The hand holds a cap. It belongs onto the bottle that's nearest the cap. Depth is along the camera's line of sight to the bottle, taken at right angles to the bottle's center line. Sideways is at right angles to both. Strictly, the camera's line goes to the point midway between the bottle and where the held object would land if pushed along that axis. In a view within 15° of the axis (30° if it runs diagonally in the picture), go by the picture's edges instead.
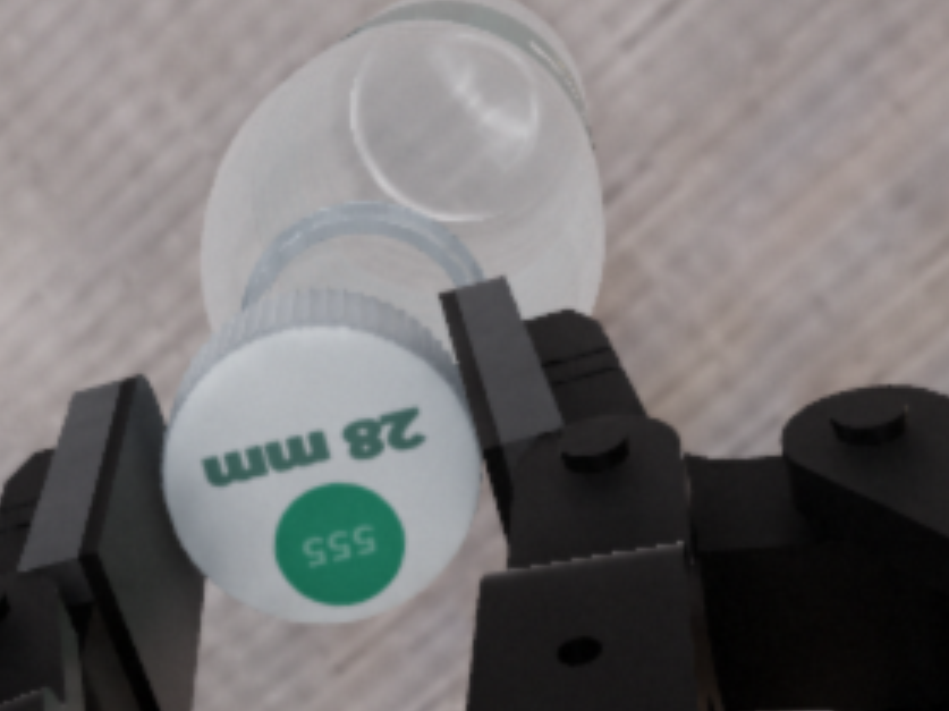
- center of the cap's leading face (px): (323, 435)
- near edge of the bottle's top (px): (401, 265)
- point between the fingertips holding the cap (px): (318, 447)
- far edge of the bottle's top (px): (305, 465)
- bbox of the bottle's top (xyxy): [240, 254, 466, 476]
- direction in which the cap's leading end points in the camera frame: [-0.01, -0.24, 0.97]
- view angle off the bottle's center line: 16°
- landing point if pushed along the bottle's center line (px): (349, 382)

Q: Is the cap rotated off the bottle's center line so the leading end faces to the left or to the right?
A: left

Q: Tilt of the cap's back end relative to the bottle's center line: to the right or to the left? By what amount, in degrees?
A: right, 6°

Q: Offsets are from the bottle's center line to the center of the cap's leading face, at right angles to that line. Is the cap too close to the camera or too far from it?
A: Too far

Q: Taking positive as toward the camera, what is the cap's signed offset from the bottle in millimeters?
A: -1.8 mm

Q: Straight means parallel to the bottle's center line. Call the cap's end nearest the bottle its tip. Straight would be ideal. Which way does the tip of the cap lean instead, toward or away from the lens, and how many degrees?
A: Away from the lens, 3°

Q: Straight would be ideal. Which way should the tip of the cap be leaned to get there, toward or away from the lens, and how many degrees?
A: Toward the lens, 3°

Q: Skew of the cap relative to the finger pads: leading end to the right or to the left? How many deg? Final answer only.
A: 0°
